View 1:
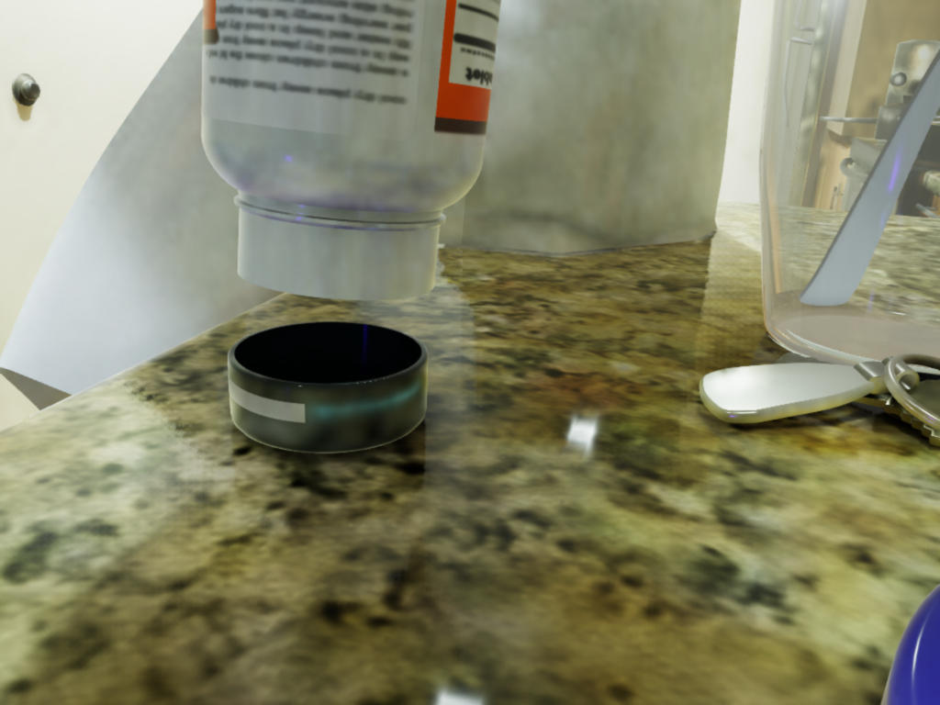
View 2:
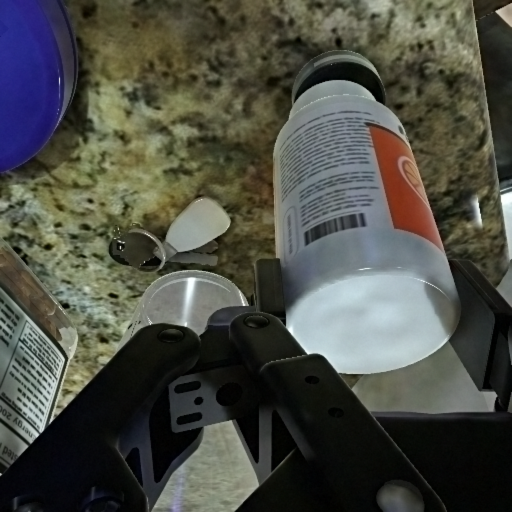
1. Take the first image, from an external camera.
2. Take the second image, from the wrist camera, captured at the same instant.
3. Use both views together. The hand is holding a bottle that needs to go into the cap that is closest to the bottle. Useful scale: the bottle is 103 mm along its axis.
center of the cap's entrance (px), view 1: (329, 349)
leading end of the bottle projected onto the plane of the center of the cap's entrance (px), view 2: (329, 103)
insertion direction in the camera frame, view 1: [-0.05, 0.94, 0.33]
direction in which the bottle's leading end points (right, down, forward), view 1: [-0.11, 0.95, 0.28]
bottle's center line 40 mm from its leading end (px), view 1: (351, 55)
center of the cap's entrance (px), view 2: (339, 107)
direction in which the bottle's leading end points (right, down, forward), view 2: [0.00, -0.72, 0.69]
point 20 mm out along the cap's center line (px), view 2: (345, 130)
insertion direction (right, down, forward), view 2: [-0.01, -0.67, 0.74]
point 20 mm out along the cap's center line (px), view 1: (328, 252)
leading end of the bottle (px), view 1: (337, 276)
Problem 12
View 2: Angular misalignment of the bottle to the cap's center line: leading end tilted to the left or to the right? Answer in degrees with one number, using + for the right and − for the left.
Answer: 2
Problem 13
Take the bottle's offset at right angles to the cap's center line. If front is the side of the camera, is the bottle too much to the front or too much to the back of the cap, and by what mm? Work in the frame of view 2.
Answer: Too much to the front, 3.2 mm.
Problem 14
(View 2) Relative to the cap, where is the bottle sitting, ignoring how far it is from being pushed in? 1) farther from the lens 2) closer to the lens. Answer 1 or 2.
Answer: 2
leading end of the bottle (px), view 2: (333, 121)
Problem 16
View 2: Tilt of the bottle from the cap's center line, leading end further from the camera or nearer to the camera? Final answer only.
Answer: nearer
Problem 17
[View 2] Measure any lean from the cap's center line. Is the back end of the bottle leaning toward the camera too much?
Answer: No
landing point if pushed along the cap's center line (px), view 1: (338, 357)
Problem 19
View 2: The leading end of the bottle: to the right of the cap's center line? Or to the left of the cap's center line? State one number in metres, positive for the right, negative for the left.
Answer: -0.0038
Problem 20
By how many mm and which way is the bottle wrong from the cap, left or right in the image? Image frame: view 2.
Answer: 3.8 mm left
